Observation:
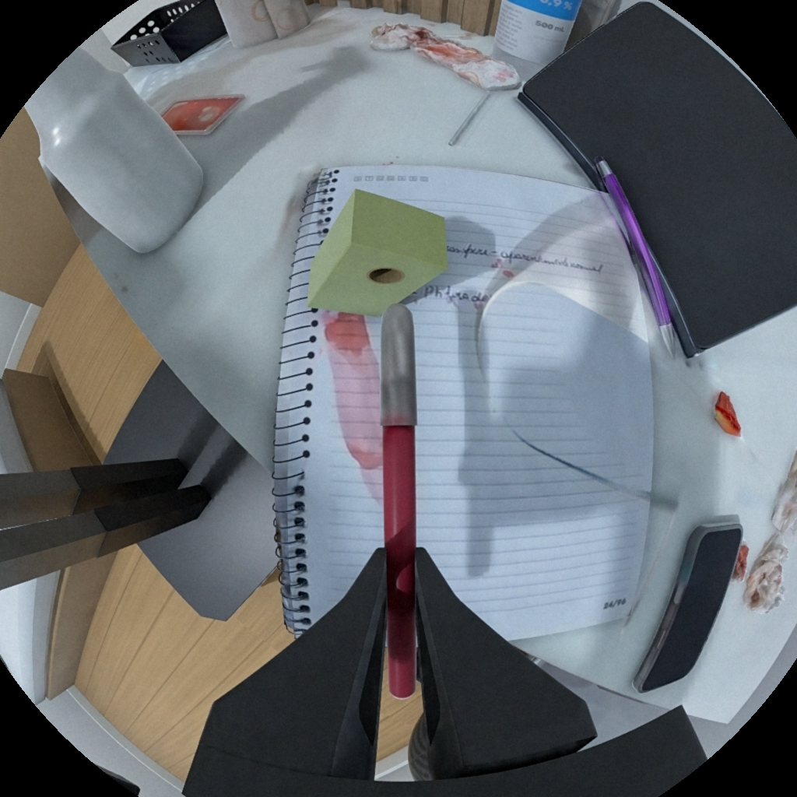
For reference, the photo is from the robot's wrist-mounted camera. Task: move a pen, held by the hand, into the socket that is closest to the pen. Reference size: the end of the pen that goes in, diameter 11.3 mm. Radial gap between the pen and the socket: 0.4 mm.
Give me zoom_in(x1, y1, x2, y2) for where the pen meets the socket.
zoom_in(310, 200, 540, 430)
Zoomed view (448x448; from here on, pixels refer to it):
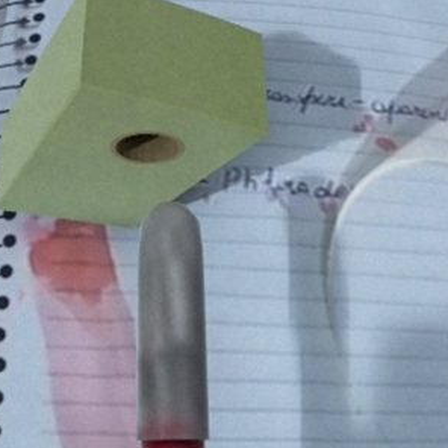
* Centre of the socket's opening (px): (147, 148)
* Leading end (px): (169, 205)
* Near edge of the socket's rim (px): (147, 133)
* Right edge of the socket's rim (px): (179, 148)
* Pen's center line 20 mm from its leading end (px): (171, 316)
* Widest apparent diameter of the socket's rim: 65 px
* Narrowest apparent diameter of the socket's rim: 29 px
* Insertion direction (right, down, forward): [0.00, -1.00, 0.10]
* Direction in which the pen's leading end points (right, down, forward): [-0.01, -0.99, 0.13]
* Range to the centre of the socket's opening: 12.3 cm
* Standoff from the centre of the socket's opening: 13.9 mm
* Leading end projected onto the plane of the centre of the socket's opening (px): (170, 135)
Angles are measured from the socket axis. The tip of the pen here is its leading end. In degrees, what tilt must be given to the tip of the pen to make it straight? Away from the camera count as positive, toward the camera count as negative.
-2.1°
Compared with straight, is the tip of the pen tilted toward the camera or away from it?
The tip is tilted 2.1° away from the camera.
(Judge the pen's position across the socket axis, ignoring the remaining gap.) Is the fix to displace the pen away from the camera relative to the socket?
Yes
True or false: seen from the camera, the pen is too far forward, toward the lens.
True
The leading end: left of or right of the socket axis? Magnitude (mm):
4.2 mm right
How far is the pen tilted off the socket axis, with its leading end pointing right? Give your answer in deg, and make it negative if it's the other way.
-0.8
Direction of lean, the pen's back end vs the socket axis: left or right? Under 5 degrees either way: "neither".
neither
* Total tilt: 2.2 degrees
